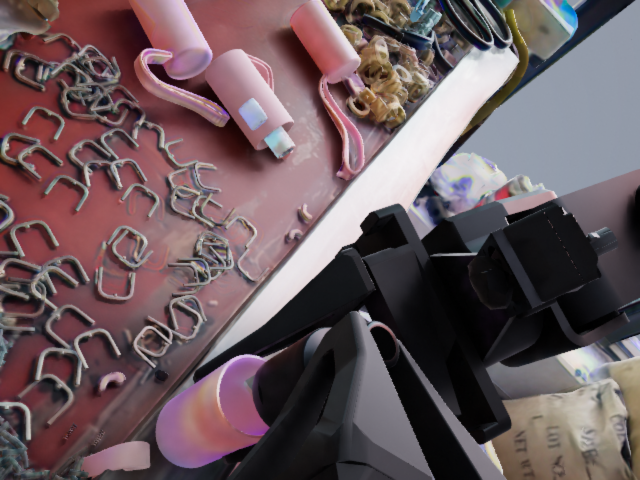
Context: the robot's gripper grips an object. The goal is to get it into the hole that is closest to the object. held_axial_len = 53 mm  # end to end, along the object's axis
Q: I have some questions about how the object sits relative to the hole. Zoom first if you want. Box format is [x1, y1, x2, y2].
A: [120, 210, 390, 480]
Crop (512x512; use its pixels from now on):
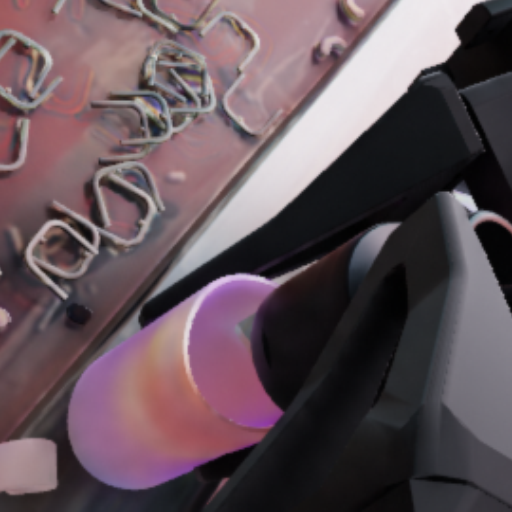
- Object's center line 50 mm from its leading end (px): (486, 258)
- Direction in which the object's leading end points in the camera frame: [-0.58, 0.47, 0.67]
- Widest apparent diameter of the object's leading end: 151 px
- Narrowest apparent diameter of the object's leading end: 120 px
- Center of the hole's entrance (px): (254, 351)
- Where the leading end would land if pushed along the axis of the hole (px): (279, 369)
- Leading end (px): (312, 352)
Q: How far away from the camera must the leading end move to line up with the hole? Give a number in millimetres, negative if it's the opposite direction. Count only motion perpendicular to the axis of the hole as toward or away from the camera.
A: -3.4
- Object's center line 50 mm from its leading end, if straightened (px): (482, 267)
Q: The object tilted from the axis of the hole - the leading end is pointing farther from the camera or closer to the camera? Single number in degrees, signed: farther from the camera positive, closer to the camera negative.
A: -1.9
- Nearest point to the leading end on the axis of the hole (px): (287, 334)
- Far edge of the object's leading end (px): (363, 325)
